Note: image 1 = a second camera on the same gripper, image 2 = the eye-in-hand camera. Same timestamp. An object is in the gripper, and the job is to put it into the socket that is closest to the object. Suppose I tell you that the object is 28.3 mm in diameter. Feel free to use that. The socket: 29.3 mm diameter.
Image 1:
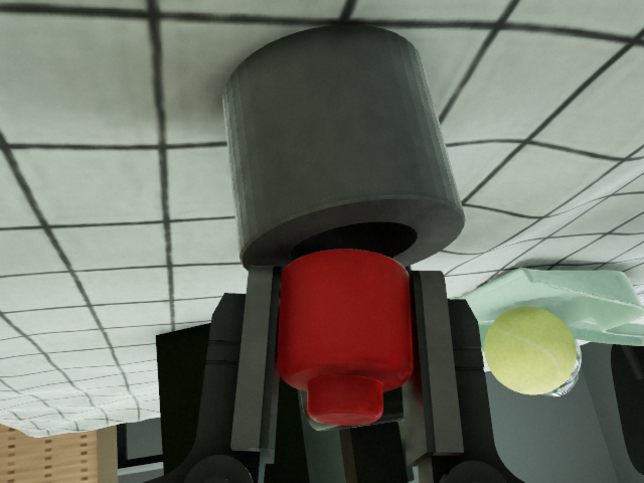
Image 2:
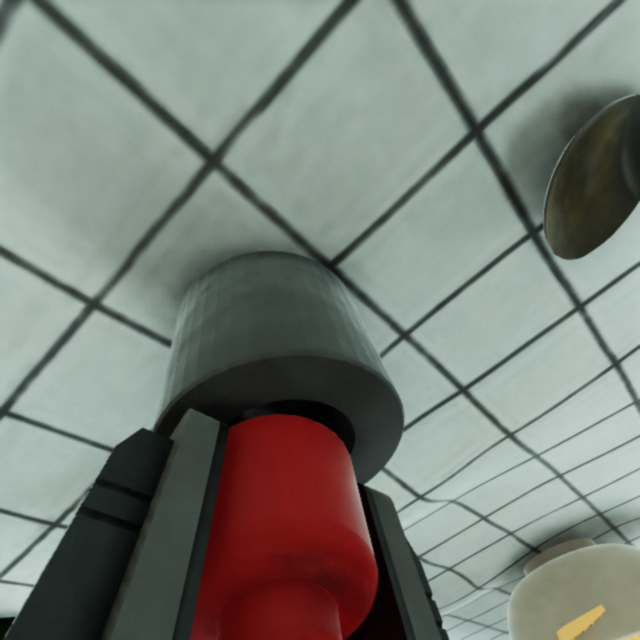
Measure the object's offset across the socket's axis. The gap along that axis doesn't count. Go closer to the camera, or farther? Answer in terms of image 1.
Farther.
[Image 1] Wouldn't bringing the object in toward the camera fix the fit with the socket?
No
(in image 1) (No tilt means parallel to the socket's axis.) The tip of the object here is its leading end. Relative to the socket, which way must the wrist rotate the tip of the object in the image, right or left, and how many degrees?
Left, 8.9 degrees
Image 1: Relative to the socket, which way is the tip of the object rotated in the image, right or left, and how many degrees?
Right, 8.9 degrees
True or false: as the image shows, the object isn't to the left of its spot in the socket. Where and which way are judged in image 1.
False
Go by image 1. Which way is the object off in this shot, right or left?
It's off to the left.
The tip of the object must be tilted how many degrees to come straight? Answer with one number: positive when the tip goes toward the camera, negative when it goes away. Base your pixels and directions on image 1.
+9.8°
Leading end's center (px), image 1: (344, 277)
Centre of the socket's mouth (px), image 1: (353, 248)
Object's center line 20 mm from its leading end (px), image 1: (344, 366)
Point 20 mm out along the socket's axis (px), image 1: (369, 335)
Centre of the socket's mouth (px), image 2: (285, 450)
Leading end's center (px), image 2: (276, 475)
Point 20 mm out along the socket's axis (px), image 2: (298, 555)
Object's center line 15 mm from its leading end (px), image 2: (277, 551)
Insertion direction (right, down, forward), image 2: [-0.18, -0.56, 0.81]
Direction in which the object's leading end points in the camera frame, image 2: [-0.12, -0.37, 0.92]
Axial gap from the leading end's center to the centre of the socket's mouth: 7 mm
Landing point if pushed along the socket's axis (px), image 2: (273, 445)
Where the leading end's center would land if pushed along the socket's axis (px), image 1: (339, 250)
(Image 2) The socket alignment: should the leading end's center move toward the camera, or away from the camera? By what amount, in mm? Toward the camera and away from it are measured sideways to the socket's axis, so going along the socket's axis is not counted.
Away, 2 mm
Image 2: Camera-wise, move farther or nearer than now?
Farther
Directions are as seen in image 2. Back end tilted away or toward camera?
toward
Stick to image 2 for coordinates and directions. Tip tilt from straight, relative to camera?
12.9° away from the camera.
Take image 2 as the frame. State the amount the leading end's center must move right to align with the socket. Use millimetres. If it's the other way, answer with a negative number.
2
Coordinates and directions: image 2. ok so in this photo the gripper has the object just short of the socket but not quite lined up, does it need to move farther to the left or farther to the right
farther to the right
